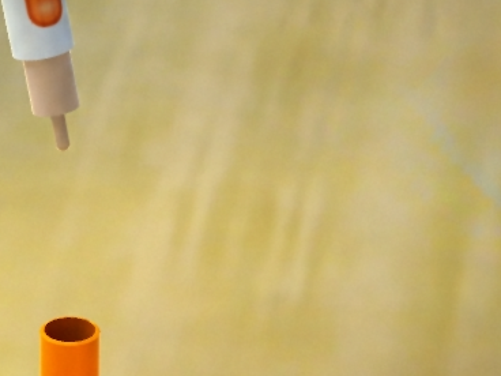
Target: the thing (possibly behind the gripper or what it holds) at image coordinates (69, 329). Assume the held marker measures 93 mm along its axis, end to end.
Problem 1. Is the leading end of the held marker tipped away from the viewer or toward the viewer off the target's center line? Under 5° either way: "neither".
Toward
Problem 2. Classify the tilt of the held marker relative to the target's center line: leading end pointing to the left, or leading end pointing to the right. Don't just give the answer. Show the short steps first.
Leading end at [64, 150]
20 mm back along its center line: [43, 36]
If it were straight, that would be at [65, 40]
The difference has a component of 22.2 px to the left
At about 6.1 px/mm, that's 22.2 / 6.1 = 3.6 mm
Its tail end leans asin(3.6 / 20) = 10° that way, so its leading end points to the right
=> Right
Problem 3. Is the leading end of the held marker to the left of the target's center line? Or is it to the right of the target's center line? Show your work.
Leading end at [64, 150], target at [69, 329]
Gap along the axis ≈ 35.3 mm
Pushed straight in, it lands at [62, 337]
Its miss has a component of 7.2 px to the left
Scale that way ≈ 5.85 px/mm
Offset = 7.2 / 5.85 = 1.2 mm
=> Left
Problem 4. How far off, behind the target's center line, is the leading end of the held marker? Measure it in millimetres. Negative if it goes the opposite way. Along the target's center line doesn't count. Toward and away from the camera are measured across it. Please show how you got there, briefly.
Leading end at [64, 150], target at [69, 329]
Gap along the axis ≈ 35.3 mm
Pushed straight in, it lands at [62, 337]
Its miss has a component of 7.8 px toward the viewer
Scale that way ≈ 2.79 px/mm
Offset = 7.8 / 2.79 = 2.8 mm
=> -2.8
